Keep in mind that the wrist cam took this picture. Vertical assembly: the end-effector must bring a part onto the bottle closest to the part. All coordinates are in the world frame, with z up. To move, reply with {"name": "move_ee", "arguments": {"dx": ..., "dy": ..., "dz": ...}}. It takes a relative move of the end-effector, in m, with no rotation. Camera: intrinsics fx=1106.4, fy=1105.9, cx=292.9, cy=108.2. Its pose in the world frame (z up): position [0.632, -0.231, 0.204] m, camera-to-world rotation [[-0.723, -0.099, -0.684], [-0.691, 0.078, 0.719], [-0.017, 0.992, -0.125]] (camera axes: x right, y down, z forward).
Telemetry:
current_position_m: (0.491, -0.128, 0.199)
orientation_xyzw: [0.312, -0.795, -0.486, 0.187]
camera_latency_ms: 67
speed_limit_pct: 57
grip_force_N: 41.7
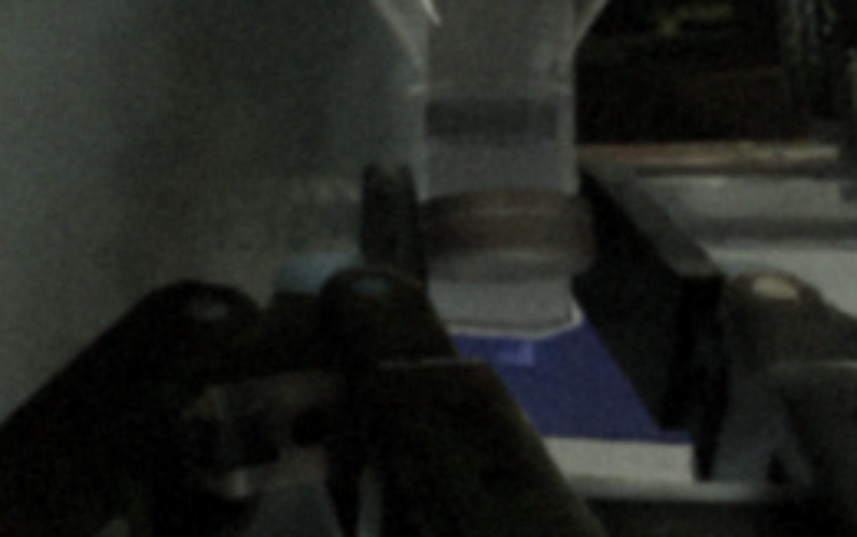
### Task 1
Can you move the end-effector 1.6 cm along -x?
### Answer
{"name": "move_ee", "arguments": {"dx": -0.016, "dy": 0.000, "dz": 0.000}}
